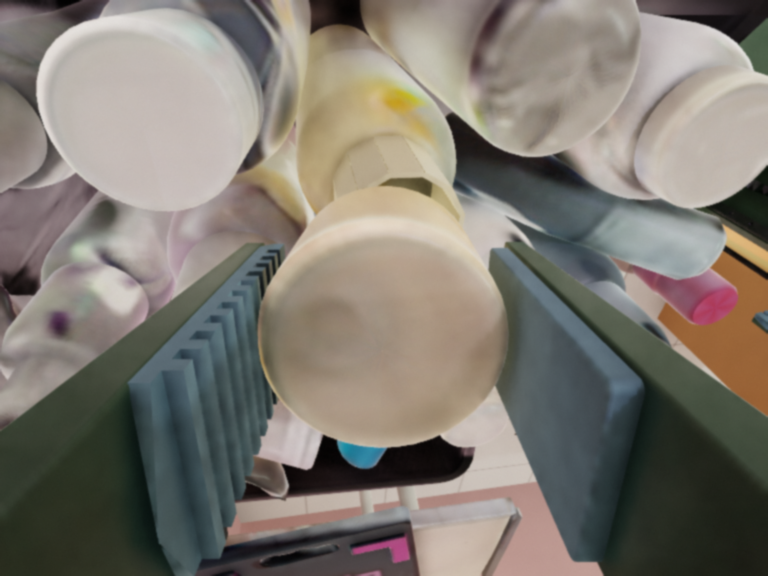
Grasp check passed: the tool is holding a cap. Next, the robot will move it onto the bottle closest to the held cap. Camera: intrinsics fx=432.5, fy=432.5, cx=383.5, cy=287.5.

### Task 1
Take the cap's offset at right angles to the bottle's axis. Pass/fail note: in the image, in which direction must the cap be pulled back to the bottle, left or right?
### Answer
Right
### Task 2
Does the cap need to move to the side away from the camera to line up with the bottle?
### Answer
Yes
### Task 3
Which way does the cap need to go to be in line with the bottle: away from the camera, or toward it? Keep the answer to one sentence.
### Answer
It needs to go away from the camera.
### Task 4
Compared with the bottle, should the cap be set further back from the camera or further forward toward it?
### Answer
Further back
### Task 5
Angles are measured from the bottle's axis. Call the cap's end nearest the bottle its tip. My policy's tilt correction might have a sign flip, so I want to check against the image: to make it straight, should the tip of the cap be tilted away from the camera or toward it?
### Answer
The tip should be tilted toward the camera.
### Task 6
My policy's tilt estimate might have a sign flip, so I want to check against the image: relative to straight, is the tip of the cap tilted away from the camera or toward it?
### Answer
The tip is tilted away from the camera.
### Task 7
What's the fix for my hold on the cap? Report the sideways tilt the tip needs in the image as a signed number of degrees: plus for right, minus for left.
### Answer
-4°
